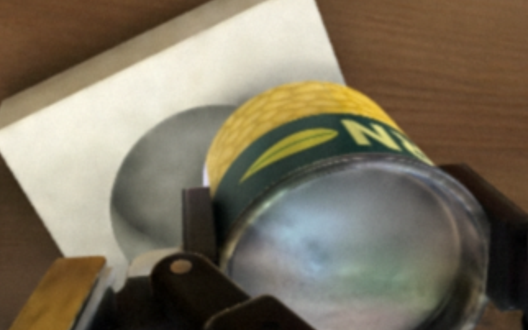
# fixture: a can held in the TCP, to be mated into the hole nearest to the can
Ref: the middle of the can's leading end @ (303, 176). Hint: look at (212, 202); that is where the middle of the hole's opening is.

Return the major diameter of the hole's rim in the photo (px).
204

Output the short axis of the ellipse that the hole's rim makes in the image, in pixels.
180

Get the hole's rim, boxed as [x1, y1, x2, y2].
[110, 104, 307, 292]

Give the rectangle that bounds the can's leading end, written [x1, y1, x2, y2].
[203, 80, 401, 262]

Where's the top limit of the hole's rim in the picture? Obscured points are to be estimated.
(212, 104)

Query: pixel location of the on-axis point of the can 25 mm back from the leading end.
(323, 217)

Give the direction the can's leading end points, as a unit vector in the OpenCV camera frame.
[-0.09, -0.34, 0.94]

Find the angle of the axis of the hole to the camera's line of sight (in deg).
28

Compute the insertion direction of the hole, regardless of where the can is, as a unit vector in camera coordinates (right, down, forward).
[-0.25, -0.26, 0.93]

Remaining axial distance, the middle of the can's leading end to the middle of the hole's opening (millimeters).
6.2 mm

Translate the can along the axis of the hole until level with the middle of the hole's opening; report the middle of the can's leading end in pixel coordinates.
(296, 169)

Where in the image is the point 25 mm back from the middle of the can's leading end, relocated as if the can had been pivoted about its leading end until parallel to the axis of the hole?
(337, 210)

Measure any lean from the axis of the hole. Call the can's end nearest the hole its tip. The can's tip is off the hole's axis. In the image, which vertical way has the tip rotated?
Up

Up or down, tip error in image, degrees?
Up 4°

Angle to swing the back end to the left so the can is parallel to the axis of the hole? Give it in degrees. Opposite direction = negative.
-9

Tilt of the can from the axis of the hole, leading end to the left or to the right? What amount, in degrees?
9° right

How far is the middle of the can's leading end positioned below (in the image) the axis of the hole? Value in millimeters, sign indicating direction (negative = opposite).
-8.5

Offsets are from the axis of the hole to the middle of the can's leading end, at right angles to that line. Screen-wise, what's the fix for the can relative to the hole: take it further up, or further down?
Take it further down on the screen.
